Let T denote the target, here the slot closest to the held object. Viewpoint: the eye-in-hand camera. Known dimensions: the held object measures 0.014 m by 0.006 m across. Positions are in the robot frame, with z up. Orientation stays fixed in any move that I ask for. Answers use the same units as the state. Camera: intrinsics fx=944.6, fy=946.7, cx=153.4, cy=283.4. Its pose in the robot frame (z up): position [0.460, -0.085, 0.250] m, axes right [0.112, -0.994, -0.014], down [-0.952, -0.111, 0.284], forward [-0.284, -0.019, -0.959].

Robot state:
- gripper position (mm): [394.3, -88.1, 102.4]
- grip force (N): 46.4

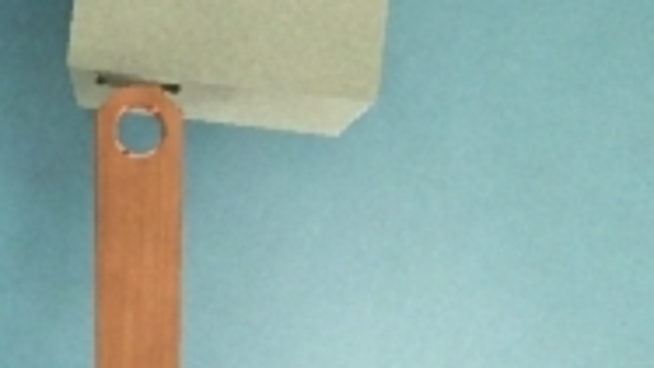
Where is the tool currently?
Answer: [394.3, -88.1, 102.4]
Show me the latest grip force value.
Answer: 46.4 N
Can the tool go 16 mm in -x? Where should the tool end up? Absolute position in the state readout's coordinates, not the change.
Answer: [378.3, -88.1, 102.4]
